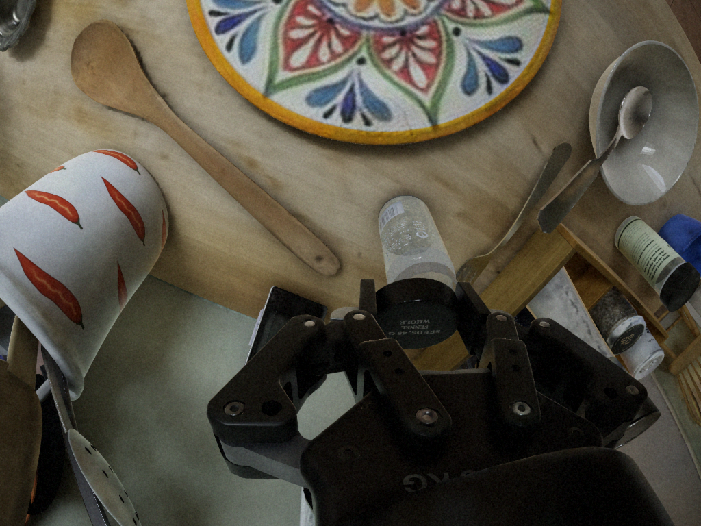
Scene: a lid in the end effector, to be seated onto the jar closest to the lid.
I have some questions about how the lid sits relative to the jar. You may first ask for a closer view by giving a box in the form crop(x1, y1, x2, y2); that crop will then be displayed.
crop(290, 180, 510, 400)
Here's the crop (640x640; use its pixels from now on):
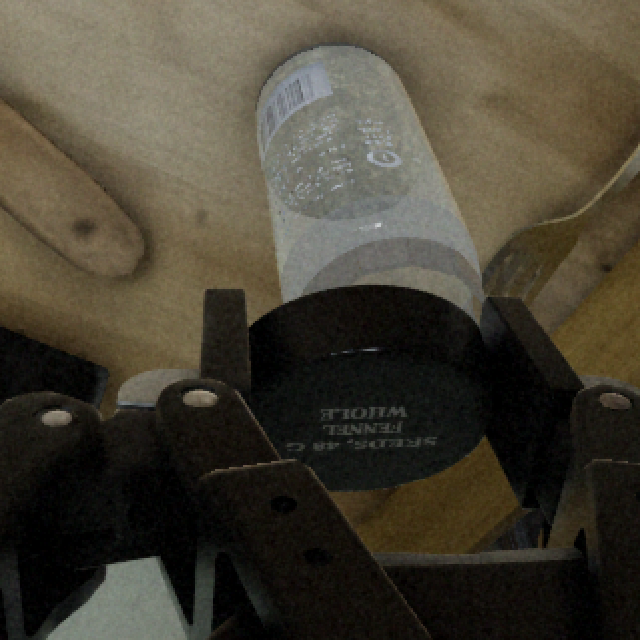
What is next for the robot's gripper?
Tilt the lid's tail end 6.1° right and 9.2° towards the camera, pivoting on its leading end. Move the lid 8.8 mm right and 15.7 mm away from the camera. Then guide it straight on.
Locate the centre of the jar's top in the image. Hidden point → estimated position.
[396, 339]
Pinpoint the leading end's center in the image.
[357, 368]
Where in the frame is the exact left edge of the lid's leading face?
[231, 387]
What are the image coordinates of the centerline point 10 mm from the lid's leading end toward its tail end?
[361, 414]
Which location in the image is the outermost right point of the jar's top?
[490, 314]
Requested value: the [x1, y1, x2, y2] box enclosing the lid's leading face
[228, 283, 485, 436]
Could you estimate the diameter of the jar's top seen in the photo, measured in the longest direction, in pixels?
194 px
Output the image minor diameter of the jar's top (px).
140 px
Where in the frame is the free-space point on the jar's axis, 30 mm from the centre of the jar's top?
[424, 447]
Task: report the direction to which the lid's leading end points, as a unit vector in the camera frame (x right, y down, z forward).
[0.05, -0.73, 0.68]
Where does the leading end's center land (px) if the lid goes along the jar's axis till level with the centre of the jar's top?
[341, 294]
